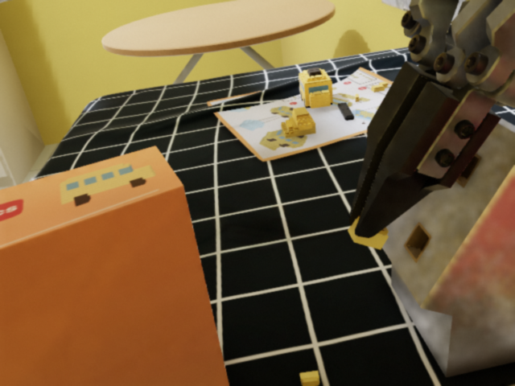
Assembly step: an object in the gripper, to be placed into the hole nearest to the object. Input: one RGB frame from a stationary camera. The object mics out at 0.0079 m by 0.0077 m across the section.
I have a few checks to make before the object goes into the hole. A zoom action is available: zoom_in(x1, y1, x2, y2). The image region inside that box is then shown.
zoom_in(360, 180, 460, 280)
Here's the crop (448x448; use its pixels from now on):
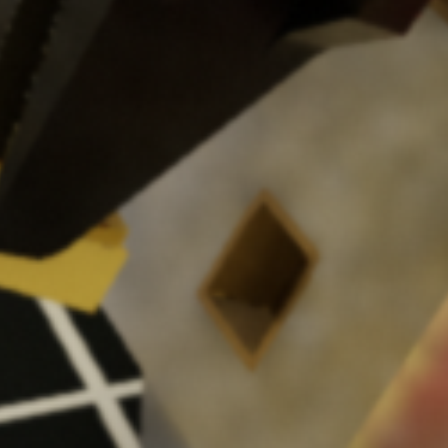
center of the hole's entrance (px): (256, 277)
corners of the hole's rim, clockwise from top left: (261, 198), (312, 261), (252, 358), (204, 292)
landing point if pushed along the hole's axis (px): (258, 296)

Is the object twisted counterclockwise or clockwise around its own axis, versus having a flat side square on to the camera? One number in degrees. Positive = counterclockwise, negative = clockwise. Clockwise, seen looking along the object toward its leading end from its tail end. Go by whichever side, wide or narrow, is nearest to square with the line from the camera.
-25

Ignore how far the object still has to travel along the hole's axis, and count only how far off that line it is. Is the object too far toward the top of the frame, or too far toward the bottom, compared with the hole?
Too far toward the bottom

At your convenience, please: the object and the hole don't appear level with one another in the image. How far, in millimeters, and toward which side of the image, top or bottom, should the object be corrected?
Toward the top, 1.5 mm

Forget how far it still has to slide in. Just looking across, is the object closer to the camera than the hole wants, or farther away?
closer

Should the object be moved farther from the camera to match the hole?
Yes
